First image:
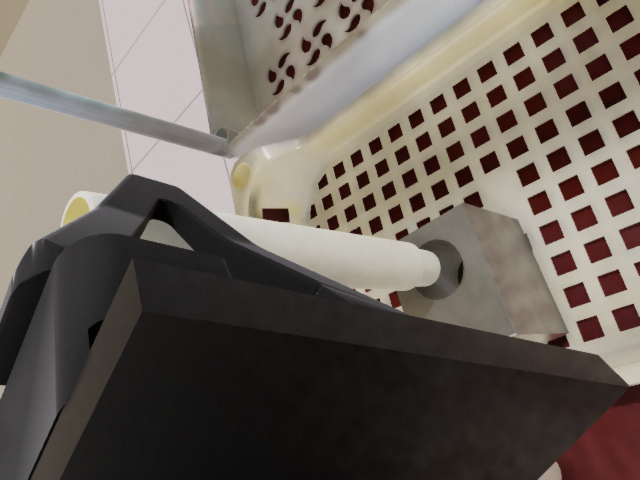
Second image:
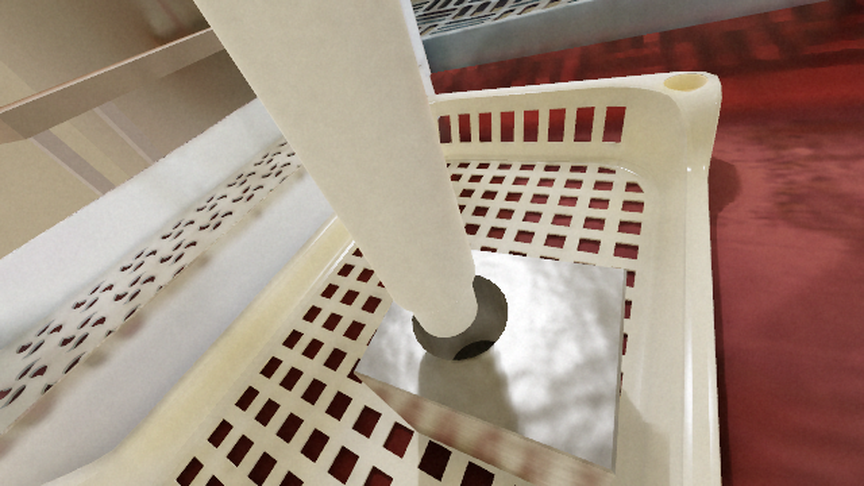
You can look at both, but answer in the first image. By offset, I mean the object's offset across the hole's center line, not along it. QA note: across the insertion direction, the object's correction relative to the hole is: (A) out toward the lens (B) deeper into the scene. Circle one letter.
A

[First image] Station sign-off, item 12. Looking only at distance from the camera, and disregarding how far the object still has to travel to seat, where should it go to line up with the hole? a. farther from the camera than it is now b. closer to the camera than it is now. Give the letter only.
b

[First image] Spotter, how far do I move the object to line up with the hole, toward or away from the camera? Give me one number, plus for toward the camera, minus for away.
+2.4 mm
